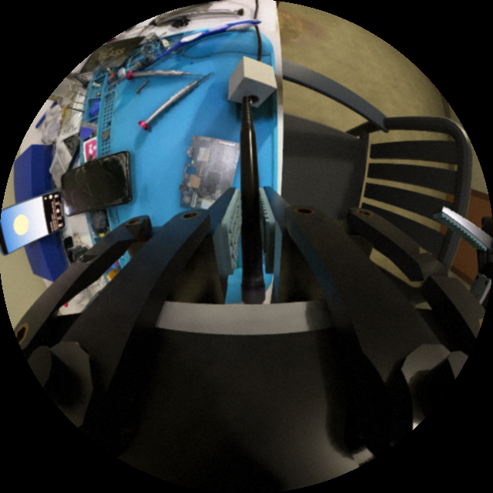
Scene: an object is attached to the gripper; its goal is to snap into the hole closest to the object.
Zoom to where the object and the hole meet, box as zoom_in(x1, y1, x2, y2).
zoom_in(190, 40, 290, 140)
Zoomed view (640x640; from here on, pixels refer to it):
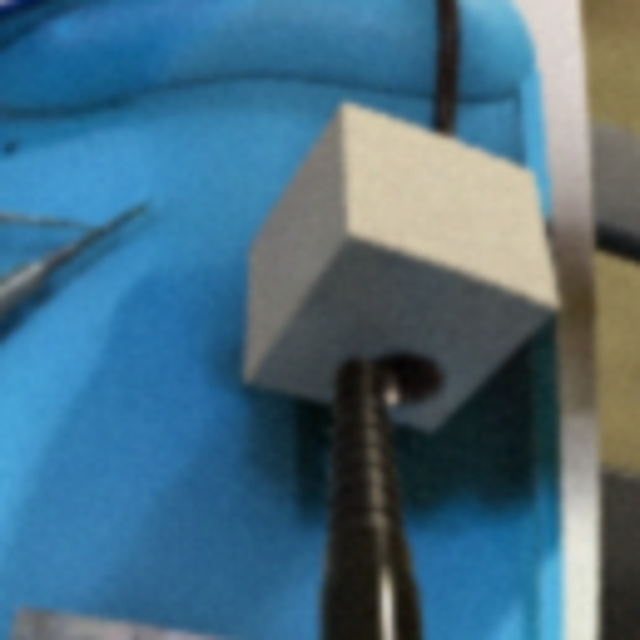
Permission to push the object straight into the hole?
No. Swing the object's tail end 4° away from the camera, pivoting on its leading end. Move the object 6.0 mm right and 6.5 mm away from the camera. Then slide it straight in.
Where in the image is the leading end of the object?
(357, 368)
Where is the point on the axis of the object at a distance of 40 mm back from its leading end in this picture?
(368, 576)
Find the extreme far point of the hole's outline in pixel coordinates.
(402, 403)
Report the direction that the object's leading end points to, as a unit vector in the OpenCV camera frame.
[-0.03, -1.00, -0.03]
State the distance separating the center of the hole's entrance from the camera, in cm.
17.6 cm
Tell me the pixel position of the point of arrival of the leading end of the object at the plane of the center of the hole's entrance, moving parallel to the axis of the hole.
(357, 352)
